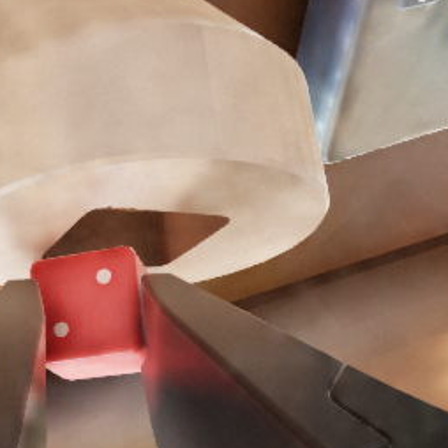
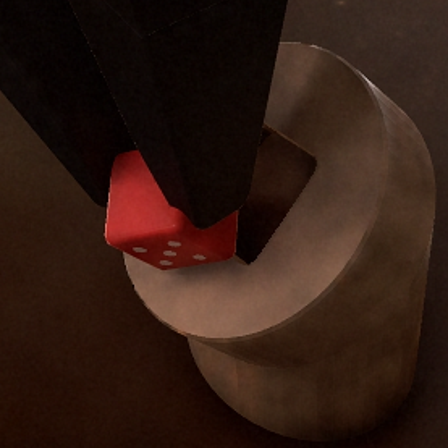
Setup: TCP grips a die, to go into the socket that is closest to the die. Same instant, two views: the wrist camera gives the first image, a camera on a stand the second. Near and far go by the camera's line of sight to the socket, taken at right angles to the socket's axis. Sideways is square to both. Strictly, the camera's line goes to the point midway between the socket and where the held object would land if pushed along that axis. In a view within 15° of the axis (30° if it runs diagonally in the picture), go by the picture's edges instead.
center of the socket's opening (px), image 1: (131, 240)
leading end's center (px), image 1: (91, 265)
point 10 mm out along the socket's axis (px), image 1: (140, 316)
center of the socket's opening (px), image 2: (244, 186)
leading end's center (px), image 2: (202, 223)
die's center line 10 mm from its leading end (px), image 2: (161, 200)
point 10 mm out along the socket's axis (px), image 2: (204, 161)
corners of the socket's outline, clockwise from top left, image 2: (240, 106), (323, 159), (248, 271), (170, 211)
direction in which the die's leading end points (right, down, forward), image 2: [0.52, 0.28, 0.81]
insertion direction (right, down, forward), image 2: [0.52, 0.29, 0.80]
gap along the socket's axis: 0.7 mm
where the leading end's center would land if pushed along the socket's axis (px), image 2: (205, 224)
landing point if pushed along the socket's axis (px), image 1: (90, 260)
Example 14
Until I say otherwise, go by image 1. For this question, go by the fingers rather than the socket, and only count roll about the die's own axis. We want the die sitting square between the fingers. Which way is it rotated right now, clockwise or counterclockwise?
Right now it's rotated counterclockwise, by 19°.
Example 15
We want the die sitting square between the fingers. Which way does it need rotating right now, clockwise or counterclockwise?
It needs rotating clockwise, by 19°.
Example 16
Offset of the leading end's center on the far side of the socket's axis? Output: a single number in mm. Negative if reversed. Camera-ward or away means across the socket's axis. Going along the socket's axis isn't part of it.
+6.1
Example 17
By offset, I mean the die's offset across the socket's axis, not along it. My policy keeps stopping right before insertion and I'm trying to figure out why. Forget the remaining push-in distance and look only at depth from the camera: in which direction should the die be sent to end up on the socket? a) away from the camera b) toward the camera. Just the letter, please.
b
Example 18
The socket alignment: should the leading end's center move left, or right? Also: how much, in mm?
right, 5.5 mm
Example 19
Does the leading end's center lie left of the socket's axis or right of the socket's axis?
left
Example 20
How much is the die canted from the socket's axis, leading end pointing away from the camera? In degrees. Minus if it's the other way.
0
